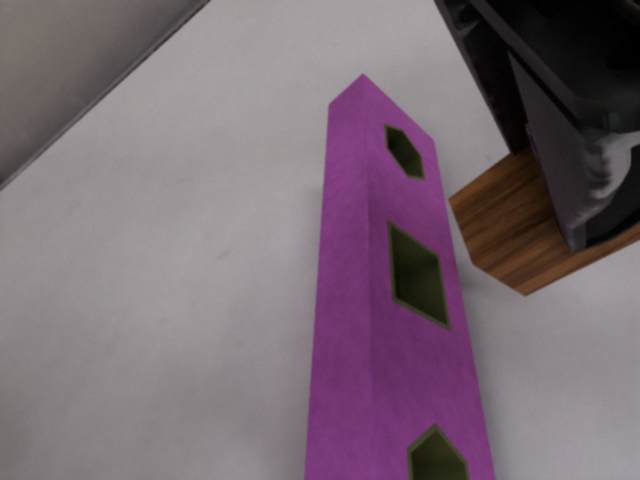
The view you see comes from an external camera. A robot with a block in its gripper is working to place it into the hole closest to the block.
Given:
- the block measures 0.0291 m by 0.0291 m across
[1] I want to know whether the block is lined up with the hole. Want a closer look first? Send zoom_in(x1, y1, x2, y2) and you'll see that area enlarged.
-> zoom_in(380, 130, 610, 360)
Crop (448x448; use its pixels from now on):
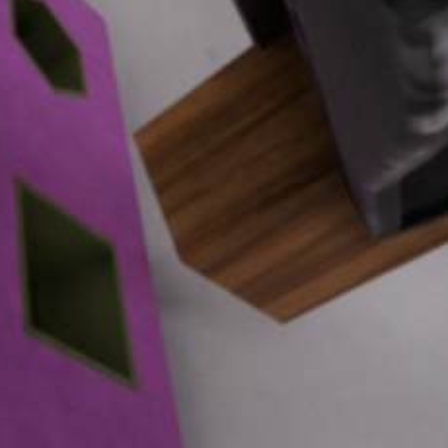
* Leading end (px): (205, 228)
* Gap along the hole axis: 27 mm
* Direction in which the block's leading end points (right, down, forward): [-0.62, 0.54, 0.57]
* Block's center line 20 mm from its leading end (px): (314, 161)
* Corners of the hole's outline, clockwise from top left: (20, 186), (111, 248), (131, 380), (30, 326)

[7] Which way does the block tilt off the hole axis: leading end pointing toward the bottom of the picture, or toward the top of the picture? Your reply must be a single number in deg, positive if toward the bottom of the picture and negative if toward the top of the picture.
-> 9

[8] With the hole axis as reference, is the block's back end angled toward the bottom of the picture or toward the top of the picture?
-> Up

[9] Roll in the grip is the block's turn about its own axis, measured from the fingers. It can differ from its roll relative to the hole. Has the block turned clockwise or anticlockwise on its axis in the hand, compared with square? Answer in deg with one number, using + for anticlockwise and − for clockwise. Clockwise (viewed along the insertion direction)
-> -9
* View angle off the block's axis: 73°
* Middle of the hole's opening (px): (75, 282)
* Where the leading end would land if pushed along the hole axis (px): (76, 281)
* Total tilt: 9°
